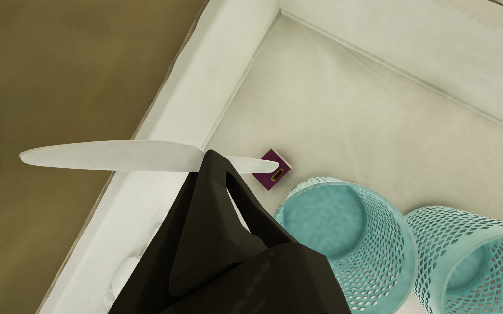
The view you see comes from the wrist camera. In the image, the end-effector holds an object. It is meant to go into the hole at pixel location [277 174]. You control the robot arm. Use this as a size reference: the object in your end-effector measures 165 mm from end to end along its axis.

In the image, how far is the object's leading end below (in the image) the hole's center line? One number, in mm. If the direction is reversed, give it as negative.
-7.9
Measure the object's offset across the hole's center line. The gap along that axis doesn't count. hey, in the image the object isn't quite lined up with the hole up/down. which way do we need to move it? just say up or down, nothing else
down
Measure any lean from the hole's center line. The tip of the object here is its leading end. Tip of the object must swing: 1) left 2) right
1
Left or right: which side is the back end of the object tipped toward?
Left
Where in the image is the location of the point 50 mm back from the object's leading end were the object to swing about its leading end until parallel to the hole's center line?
(268, 170)
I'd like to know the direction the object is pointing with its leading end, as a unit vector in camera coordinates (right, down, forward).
[0.48, 0.07, 0.88]
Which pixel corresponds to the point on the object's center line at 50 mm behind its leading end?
(243, 165)
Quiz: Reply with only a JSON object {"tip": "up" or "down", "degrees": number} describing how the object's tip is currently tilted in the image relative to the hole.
{"tip": "down", "degrees": 4}
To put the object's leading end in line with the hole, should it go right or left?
left
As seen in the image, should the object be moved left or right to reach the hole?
Left
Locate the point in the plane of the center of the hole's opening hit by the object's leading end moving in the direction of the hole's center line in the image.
(279, 166)
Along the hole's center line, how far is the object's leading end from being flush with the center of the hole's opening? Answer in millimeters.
Hard to tell from nearly end-on: about 16 to 43 mm. A side view would settle it.
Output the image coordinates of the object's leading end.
(275, 167)
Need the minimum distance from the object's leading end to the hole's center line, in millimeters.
8.2 mm
